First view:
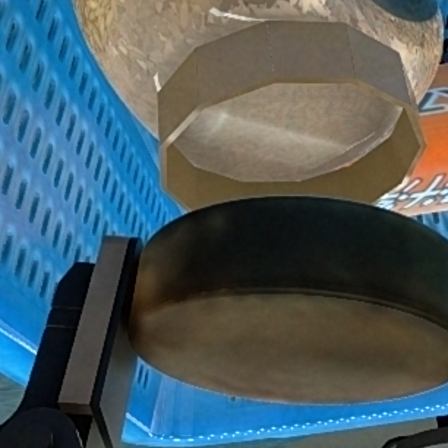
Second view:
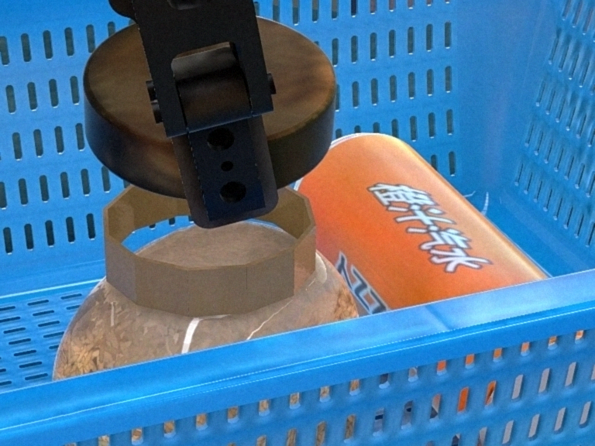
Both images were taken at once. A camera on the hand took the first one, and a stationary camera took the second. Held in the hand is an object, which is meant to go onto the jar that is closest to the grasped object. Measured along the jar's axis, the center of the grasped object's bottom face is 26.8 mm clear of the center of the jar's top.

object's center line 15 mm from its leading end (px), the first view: (299, 348)
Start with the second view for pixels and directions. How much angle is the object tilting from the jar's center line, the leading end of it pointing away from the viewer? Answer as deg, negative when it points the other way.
9
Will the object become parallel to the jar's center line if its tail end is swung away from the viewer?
yes
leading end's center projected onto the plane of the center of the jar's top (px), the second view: (211, 217)
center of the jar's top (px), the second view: (208, 216)
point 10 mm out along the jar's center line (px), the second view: (207, 184)
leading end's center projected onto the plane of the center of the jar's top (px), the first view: (288, 169)
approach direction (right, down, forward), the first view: [-0.11, -0.89, 0.44]
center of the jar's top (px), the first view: (291, 167)
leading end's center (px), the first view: (303, 278)
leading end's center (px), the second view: (209, 128)
